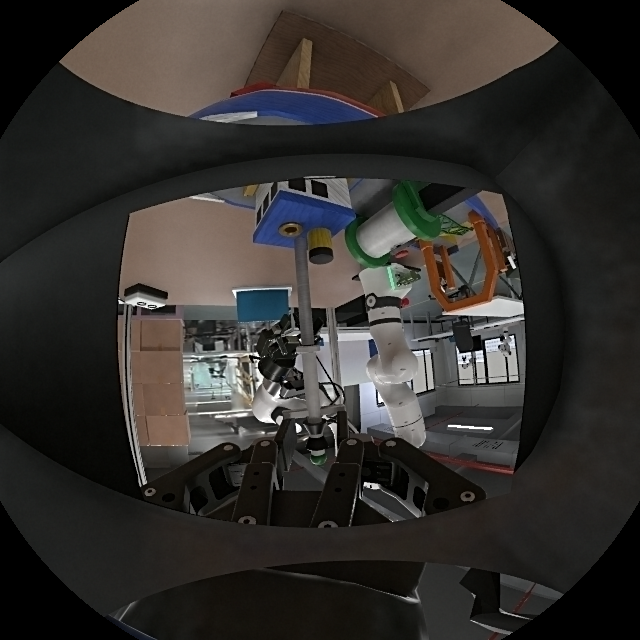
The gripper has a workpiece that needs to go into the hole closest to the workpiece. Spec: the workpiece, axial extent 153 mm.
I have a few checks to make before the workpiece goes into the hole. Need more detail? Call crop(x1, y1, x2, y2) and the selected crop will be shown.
crop(250, 210, 350, 310)
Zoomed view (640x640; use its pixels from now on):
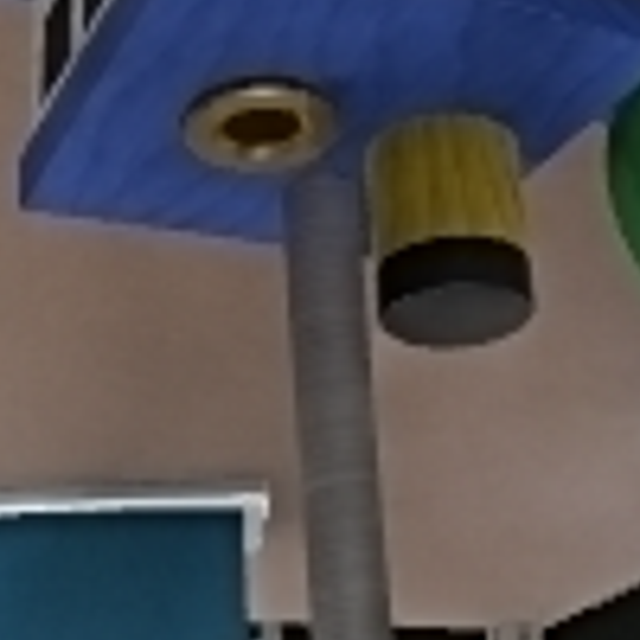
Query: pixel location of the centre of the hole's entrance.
(261, 133)
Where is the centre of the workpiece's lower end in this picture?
(317, 174)
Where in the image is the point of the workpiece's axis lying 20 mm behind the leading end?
(330, 354)
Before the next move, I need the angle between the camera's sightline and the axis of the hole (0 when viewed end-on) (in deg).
59 degrees
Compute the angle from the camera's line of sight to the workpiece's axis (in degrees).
67 degrees
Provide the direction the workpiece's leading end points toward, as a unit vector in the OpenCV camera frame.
[-0.09, -0.99, 0.08]
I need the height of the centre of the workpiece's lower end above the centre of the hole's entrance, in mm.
5 mm
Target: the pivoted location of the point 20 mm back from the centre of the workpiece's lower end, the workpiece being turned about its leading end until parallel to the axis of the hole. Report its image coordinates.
(329, 347)
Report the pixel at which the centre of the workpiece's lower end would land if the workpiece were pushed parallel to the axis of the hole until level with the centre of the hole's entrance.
(315, 131)
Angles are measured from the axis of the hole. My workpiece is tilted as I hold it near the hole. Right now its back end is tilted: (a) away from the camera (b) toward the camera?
a
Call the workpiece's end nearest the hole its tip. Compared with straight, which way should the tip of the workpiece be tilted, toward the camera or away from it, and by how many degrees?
Away from the camera, 6°
